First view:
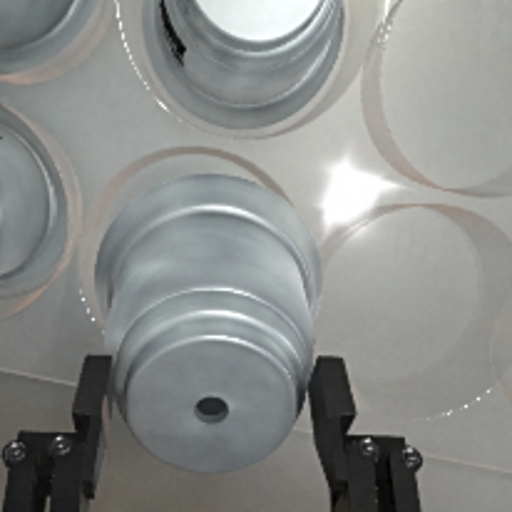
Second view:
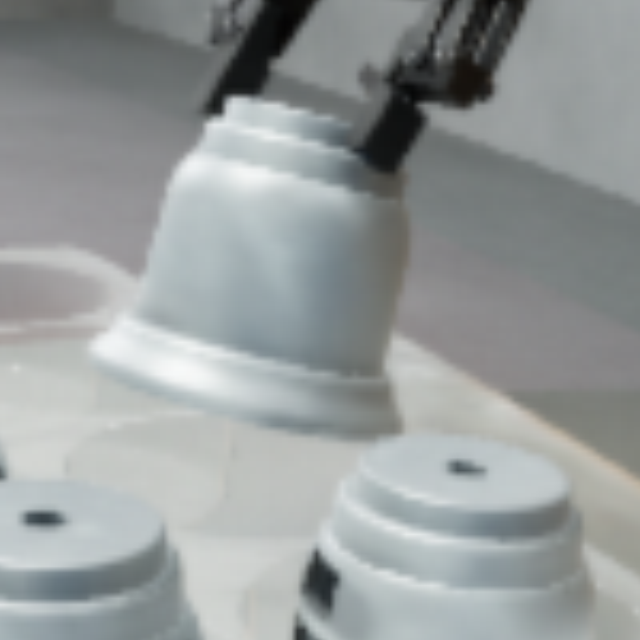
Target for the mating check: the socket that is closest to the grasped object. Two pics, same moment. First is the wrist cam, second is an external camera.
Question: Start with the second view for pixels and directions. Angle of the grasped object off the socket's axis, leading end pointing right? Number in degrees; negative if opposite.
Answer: -9
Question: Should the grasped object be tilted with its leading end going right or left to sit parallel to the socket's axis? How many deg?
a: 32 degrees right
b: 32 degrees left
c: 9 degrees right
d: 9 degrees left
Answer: c
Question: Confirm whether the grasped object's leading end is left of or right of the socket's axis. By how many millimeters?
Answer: Left, 1 mm
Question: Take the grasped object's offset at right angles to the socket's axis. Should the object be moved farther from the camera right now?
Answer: No
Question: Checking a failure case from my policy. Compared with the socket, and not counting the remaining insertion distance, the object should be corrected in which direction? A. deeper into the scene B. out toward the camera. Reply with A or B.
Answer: B
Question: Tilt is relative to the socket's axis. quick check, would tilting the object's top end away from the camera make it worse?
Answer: yes
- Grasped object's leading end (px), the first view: (209, 286)
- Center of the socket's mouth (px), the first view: (193, 267)
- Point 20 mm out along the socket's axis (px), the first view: (191, 275)
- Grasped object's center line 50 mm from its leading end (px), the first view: (210, 350)
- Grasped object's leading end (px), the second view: (244, 397)
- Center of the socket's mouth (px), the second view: (243, 470)
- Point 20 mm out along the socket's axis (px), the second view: (248, 403)
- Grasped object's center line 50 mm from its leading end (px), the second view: (287, 226)
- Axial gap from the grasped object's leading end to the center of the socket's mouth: 19 mm
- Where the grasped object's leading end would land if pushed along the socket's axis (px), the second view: (239, 460)
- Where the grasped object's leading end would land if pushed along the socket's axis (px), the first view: (209, 277)
